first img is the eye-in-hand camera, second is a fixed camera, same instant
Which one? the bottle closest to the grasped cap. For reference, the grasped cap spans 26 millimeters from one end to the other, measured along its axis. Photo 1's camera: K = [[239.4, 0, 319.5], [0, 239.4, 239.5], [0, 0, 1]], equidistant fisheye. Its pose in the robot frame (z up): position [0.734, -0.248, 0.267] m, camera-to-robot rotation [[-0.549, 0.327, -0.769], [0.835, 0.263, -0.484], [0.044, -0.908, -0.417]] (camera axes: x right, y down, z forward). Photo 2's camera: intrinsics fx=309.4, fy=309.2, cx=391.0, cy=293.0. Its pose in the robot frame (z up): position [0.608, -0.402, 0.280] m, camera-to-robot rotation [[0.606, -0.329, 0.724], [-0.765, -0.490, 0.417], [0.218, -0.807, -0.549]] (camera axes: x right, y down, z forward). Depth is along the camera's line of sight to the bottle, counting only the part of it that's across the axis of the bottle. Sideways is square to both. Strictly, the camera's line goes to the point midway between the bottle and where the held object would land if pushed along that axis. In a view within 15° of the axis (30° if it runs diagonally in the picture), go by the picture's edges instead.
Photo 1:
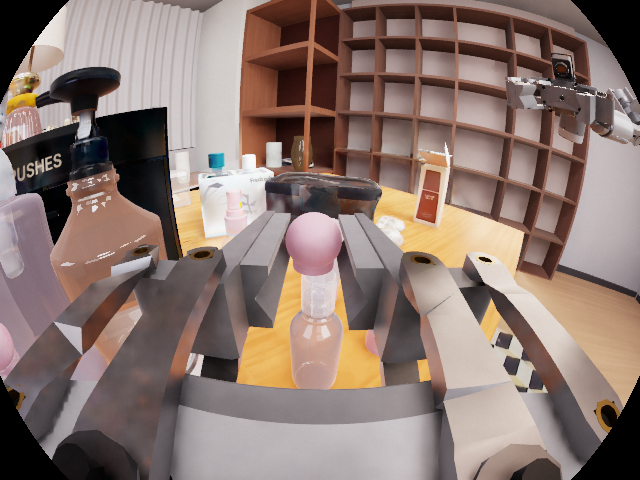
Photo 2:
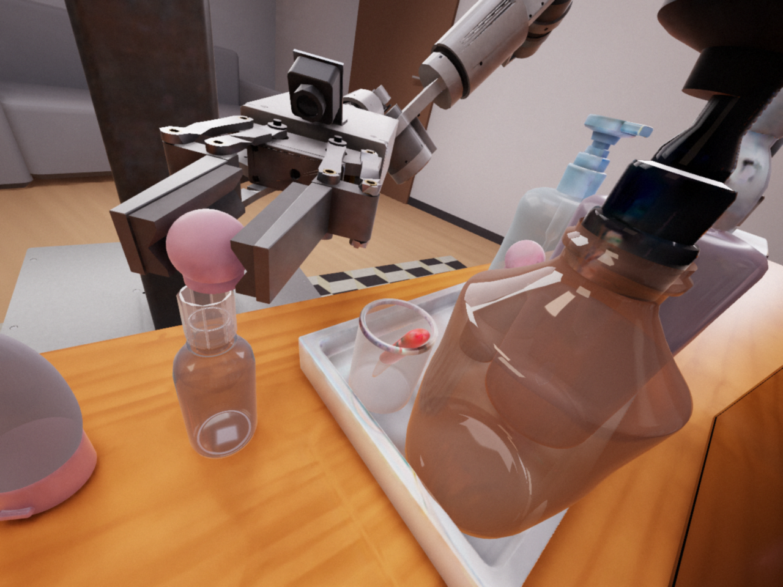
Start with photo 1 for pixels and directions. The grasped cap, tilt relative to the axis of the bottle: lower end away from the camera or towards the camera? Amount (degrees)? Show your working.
If it were straight, the grasped cap would be seen about 59° from end-on
It's seen about 60° from end-on
Its rear end leans 60 - 59 = 1° away from the camera, so its lower end points towards the camera
So: 1 deg towards

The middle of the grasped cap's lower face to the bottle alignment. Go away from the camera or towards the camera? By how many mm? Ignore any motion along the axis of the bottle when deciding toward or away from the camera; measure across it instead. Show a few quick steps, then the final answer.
Photo 1: lower end at (313, 265), bottle at (319, 274)
Photo 2: lower end at (215, 278), bottle at (206, 292)
Let g be the gap along the axis, d the offset away from photo 1's camera, and s the offset to the right in photo 1
s ≈ -3.1 mm
In photo 1 it looks 4.2 mm out along the axis: 0.84 g + 0.54 d + 0.01 s = 4.2
In photo 2 it looks 4.8 mm out along the axis: 0.81 g - 0.48 d + 0.33 s = 4.8
Solving: g = 6.2 mm, d = -1.7 mm
So: 1.7 mm away

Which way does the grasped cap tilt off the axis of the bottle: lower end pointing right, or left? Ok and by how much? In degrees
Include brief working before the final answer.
Lower end at (313, 265)
20 mm back along its center line: (314, 225)
If it were straight, that would be at (314, 226)
The difference has a component of 0.5 px left
At about 2.28 px/mm, that's 0.5 / 2.28 = 0.2 mm
Its rear end leans asin(0.2 / 20) = 1° that way, so its lower end points right
So: 1 deg right
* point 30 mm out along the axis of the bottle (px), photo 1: (322, 217)
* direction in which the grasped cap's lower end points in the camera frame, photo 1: [-0.03, 0.92, 0.40]
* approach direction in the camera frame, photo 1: [-0.04, 0.91, 0.42]
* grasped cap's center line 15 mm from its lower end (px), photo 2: (211, 242)
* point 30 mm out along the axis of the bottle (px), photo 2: (195, 216)
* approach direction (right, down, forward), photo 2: [-0.22, 0.81, 0.55]
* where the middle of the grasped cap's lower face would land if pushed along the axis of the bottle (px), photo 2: (216, 292)
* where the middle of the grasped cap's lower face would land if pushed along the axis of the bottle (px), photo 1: (312, 276)
